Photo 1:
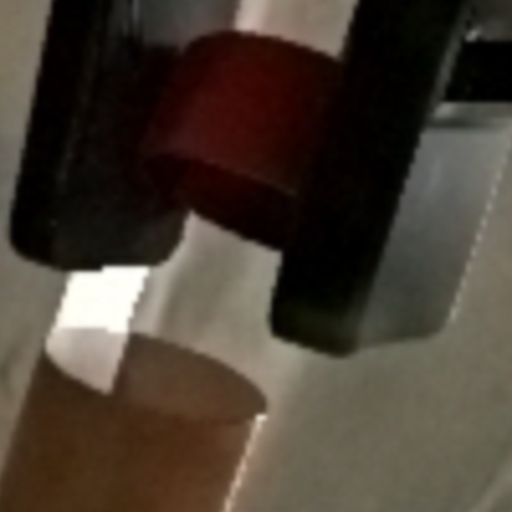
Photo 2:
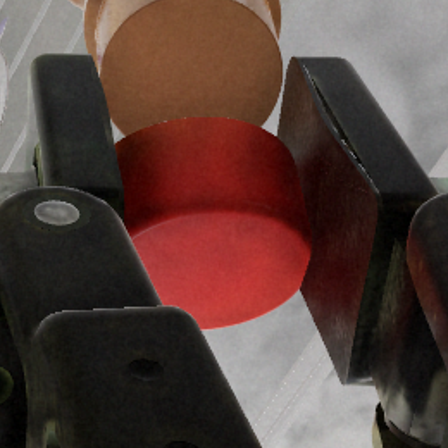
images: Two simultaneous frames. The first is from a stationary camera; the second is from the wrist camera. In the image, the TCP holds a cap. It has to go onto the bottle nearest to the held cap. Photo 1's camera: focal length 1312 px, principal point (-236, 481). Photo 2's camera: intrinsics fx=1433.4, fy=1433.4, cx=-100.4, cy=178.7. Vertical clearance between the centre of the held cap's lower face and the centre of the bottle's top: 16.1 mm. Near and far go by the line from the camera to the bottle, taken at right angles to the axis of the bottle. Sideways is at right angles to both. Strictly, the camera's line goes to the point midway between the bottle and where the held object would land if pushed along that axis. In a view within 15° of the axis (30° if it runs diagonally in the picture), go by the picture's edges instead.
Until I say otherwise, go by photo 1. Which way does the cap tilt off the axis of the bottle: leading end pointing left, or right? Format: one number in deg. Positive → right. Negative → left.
-7.4
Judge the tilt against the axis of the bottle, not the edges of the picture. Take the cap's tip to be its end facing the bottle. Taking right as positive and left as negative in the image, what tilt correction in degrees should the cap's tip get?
7.4°
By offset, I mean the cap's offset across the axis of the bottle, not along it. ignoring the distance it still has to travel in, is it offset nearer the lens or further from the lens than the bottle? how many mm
further from the lens, 5.8 mm
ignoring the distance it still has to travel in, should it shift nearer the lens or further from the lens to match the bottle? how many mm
nearer the lens, 5.8 mm
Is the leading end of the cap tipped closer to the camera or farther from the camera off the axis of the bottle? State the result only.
Closer
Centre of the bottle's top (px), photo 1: (154, 371)
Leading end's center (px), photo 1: (253, 212)
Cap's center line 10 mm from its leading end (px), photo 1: (303, 116)
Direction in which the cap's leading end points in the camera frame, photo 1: [-0.44, 0.89, 0.09]
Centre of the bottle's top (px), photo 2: (189, 78)
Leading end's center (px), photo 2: (188, 186)
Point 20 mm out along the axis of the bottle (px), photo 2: (199, 148)
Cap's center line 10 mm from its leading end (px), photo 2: (197, 257)
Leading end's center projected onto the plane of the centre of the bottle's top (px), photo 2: (182, 128)
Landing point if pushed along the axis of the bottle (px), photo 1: (196, 365)
